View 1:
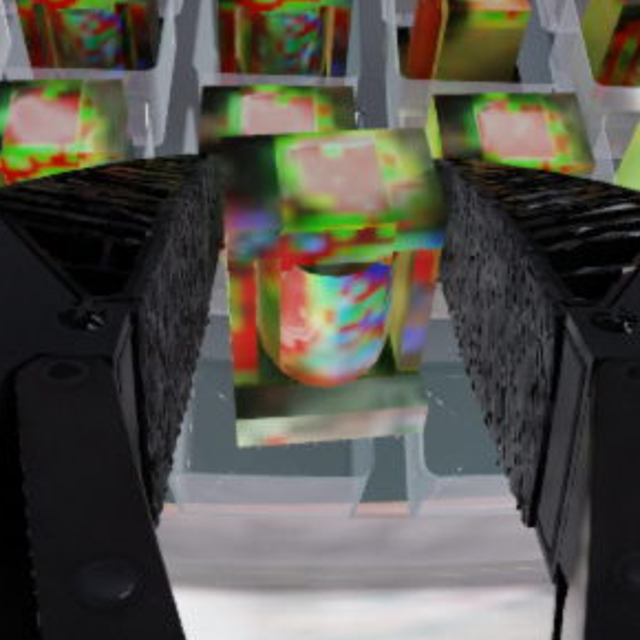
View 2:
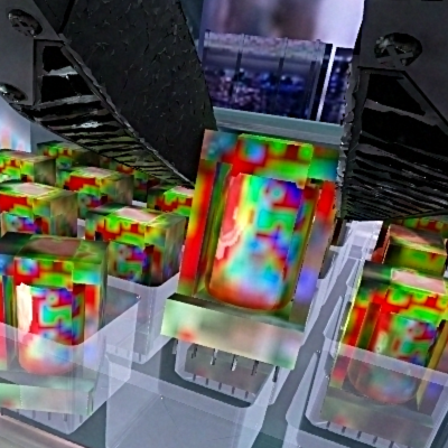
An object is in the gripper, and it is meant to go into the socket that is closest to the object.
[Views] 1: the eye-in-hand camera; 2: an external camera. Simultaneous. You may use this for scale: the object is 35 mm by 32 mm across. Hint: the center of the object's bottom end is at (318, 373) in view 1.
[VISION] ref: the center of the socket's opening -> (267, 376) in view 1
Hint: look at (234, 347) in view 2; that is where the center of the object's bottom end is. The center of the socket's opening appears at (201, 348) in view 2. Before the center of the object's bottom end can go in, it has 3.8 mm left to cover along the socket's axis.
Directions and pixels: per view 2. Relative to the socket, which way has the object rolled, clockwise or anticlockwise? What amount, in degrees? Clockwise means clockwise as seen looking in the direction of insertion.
Anticlockwise, 6 degrees
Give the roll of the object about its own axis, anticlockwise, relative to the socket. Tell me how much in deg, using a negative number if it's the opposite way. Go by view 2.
6
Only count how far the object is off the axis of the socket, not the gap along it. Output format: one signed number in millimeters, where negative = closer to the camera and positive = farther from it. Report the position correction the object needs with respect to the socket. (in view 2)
3.3
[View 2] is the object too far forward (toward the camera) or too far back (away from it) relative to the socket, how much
too far forward, 3.3 mm
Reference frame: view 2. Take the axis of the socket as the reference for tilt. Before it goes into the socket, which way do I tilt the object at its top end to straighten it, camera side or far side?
Camera side
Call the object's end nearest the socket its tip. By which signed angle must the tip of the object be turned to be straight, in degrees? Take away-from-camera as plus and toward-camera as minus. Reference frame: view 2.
+9°
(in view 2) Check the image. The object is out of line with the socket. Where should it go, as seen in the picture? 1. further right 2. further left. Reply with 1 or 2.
2
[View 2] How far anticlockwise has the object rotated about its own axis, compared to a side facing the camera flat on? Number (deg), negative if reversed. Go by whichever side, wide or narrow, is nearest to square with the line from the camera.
-7
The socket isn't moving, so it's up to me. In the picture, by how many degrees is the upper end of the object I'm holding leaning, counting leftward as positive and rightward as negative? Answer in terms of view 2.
-2°
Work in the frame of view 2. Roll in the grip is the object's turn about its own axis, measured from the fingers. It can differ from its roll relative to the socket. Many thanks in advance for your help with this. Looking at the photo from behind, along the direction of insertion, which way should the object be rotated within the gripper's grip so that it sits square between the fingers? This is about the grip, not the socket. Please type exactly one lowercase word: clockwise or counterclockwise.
clockwise
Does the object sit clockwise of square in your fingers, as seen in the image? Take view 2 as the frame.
No
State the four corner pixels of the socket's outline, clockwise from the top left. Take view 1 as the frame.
(169, 281), (370, 287), (377, 477), (154, 472)
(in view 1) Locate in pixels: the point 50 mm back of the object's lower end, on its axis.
(329, 186)
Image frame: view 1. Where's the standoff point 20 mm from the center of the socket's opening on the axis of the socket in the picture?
(267, 329)
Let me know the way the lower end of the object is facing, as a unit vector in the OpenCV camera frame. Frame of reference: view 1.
[-0.06, 0.76, 0.64]
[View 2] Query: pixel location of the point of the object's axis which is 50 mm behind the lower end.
(278, 151)
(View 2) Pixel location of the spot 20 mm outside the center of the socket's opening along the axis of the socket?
(211, 282)
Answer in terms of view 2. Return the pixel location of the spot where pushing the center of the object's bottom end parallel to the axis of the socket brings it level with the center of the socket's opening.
(232, 359)
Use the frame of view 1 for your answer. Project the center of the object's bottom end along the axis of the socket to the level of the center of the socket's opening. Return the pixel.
(317, 381)
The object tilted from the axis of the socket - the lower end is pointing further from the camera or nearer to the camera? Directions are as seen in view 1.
Nearer
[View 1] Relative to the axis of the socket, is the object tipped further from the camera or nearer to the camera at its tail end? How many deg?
Further, 9 degrees
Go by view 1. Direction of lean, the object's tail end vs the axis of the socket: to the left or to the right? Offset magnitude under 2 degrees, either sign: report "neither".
neither
